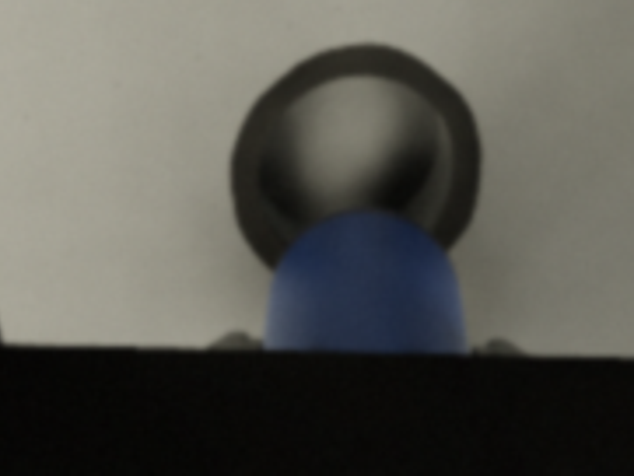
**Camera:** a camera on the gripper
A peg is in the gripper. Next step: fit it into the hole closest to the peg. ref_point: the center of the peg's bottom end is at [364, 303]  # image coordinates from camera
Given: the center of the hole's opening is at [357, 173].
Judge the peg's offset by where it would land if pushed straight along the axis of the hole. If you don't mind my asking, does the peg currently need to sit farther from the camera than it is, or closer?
closer
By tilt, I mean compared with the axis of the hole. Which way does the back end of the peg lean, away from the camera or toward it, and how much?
Toward the camera, 9 degrees.
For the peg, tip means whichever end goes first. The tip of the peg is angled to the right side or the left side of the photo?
It is angled to the right side.
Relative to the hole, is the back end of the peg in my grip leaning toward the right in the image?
No
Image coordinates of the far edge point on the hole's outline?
[388, 264]
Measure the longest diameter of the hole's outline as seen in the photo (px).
203
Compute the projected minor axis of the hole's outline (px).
189
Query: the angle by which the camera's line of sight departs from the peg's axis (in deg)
18
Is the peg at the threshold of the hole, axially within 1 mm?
no
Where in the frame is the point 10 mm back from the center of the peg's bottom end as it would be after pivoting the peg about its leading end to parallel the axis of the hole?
[383, 360]
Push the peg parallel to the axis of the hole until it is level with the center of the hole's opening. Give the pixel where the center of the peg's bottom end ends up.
[356, 276]
